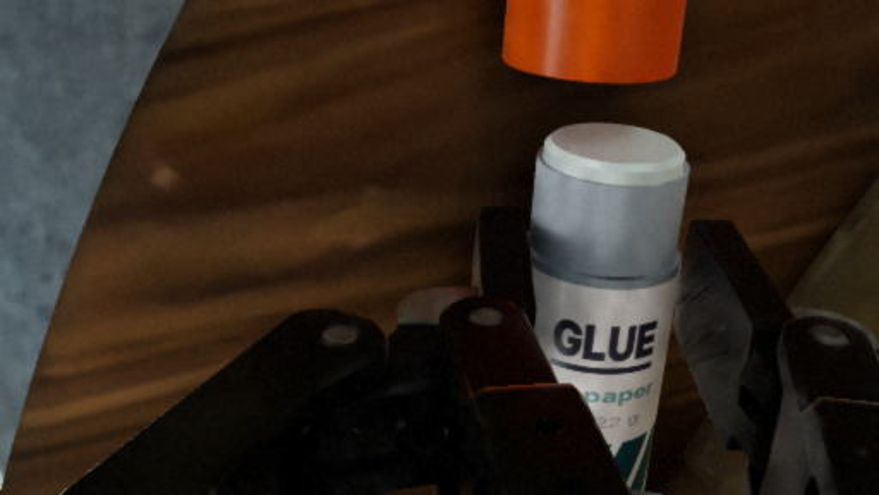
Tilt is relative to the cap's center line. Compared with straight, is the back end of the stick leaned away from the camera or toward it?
Away from the camera
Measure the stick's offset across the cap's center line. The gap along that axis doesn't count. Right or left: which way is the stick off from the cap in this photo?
It's off to the right.
